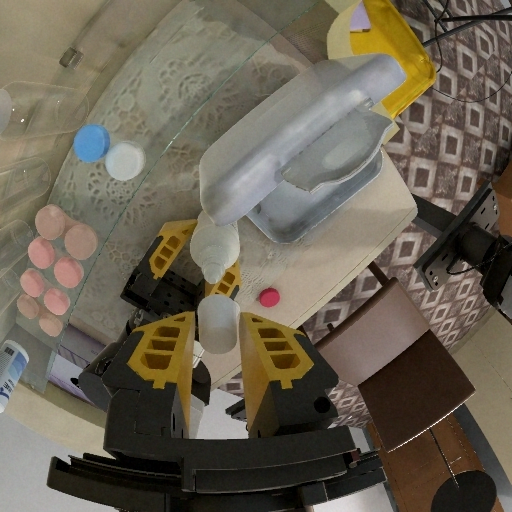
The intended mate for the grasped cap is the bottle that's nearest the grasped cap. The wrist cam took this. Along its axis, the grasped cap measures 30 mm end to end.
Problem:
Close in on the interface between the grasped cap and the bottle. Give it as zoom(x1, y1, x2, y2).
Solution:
zoom(160, 270, 270, 380)
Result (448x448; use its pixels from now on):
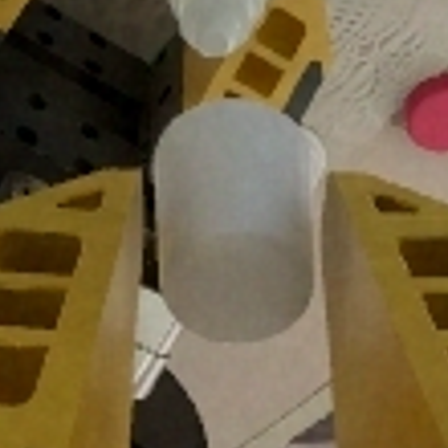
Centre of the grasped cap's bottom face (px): [233, 166]
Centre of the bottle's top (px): [214, 44]
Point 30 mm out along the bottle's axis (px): [210, 156]
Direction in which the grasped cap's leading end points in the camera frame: [-0.15, -0.35, 0.92]
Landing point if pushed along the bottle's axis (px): [234, 66]
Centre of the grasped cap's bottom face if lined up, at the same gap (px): [210, 143]
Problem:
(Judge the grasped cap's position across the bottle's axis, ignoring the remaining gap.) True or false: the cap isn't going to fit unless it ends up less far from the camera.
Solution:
True
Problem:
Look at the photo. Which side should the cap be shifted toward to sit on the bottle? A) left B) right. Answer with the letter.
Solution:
A
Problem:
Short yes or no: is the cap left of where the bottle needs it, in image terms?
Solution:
No
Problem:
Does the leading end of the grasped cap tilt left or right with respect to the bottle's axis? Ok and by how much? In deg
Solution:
1 degree left
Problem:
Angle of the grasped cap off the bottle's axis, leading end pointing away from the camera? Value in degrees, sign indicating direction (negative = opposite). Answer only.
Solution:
8
